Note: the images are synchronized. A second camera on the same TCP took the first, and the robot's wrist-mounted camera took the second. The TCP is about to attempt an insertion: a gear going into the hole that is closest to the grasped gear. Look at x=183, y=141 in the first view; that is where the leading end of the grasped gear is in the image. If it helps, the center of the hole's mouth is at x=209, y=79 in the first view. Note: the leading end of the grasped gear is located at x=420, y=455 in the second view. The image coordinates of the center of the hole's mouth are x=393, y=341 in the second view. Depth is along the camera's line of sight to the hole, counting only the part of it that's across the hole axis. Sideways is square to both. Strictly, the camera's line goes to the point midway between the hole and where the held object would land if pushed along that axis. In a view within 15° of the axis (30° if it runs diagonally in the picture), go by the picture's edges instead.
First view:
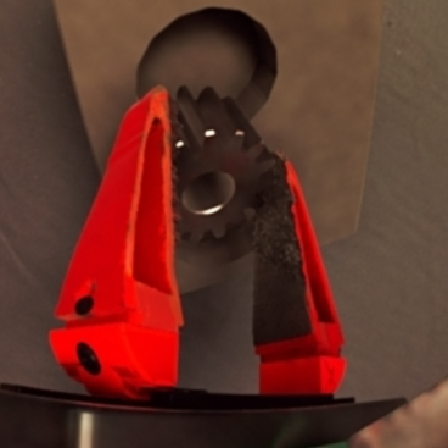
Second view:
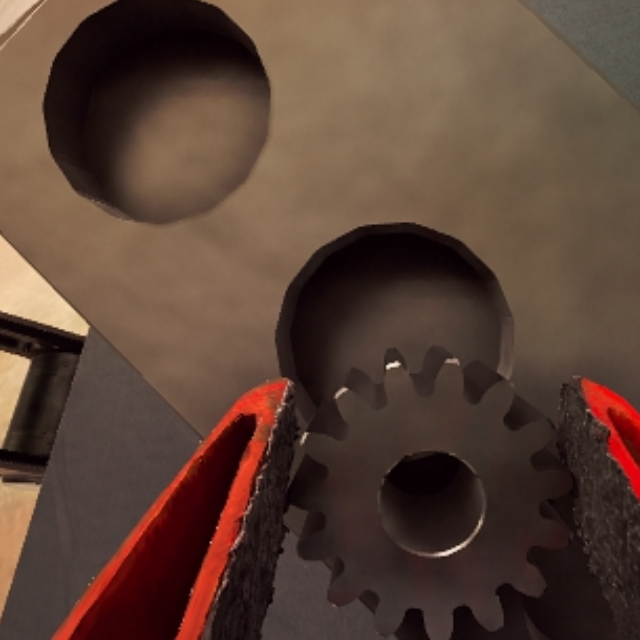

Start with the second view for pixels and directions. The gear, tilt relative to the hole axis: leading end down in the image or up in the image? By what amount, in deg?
Up, 1°
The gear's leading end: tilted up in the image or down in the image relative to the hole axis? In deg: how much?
Up, 1°
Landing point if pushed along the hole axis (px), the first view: x=181, y=136
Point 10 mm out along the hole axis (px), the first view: x=220, y=94
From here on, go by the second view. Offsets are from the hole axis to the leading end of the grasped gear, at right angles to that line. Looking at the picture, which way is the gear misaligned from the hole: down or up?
Down
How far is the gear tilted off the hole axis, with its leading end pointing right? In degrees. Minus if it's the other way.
-2
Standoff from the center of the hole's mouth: 3.2 mm
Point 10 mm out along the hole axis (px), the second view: x=393, y=344
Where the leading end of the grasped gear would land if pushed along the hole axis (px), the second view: x=419, y=451
